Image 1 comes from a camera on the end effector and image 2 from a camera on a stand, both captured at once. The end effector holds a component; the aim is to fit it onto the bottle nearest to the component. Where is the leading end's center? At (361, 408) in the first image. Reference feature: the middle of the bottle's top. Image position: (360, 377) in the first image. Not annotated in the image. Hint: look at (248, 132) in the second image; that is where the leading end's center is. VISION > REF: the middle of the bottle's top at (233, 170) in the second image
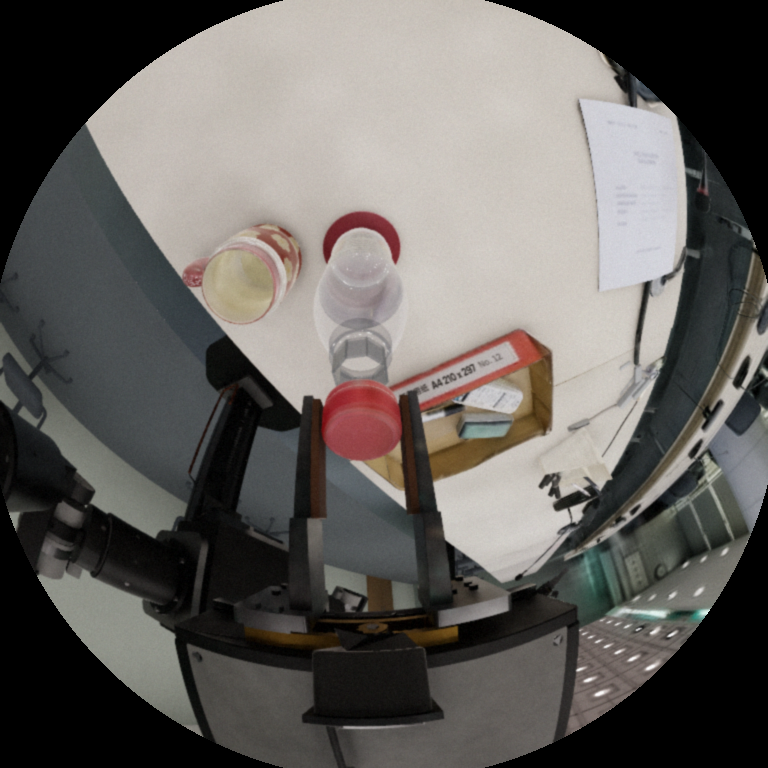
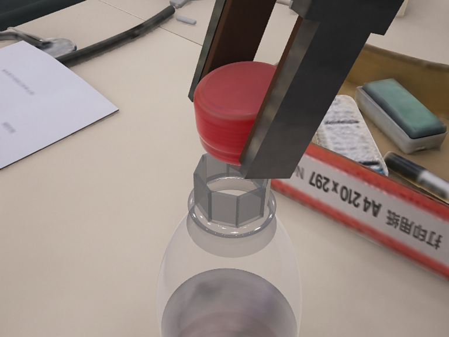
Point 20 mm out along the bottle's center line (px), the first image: (360, 409)
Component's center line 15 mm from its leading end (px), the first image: (361, 433)
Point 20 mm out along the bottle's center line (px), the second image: (234, 123)
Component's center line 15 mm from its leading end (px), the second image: (245, 94)
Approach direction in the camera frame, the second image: [-0.01, 0.74, 0.67]
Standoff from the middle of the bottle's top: 15.0 mm
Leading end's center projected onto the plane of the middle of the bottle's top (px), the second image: (246, 167)
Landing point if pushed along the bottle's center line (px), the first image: (361, 385)

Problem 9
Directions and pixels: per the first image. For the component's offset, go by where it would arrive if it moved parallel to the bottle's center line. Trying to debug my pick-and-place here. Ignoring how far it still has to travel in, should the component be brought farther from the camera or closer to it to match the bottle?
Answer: Closer

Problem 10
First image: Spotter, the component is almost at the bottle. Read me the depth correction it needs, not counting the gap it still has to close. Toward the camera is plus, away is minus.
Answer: +5.0 mm

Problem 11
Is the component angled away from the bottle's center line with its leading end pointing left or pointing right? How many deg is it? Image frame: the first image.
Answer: 0°

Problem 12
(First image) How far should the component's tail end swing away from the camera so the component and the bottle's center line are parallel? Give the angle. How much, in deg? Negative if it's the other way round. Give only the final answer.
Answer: 6

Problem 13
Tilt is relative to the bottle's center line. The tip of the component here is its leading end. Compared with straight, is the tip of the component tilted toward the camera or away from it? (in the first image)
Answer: The tip is tilted 6° away from the camera.

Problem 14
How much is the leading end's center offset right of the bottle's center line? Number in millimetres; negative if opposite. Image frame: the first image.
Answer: 0.2
